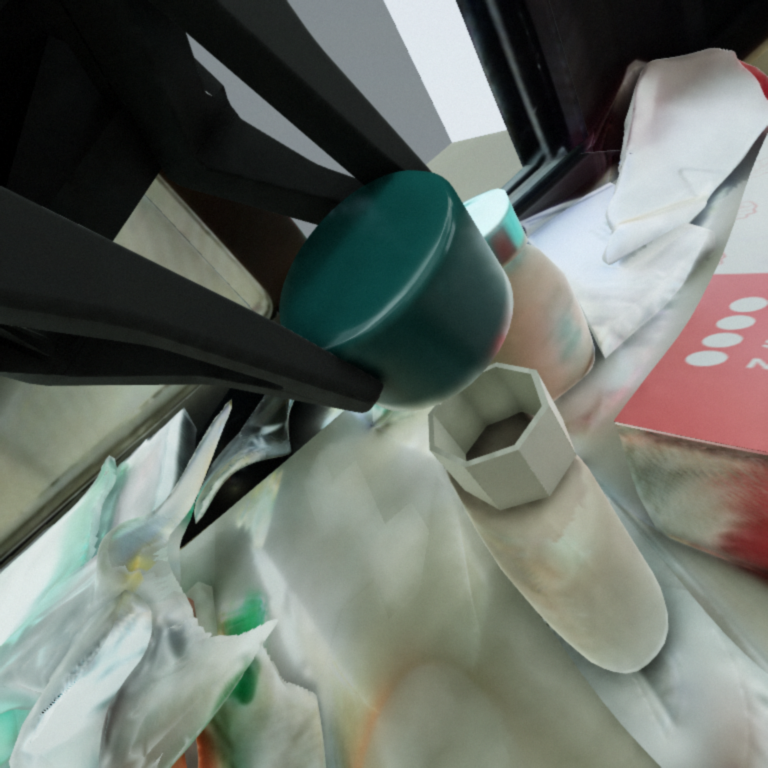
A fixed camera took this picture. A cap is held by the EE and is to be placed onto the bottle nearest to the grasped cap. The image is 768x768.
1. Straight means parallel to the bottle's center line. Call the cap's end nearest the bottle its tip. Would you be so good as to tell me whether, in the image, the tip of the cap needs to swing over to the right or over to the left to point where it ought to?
It needs to swing 7° over to the left.
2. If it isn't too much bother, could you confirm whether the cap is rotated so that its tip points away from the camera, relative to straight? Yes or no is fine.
Yes
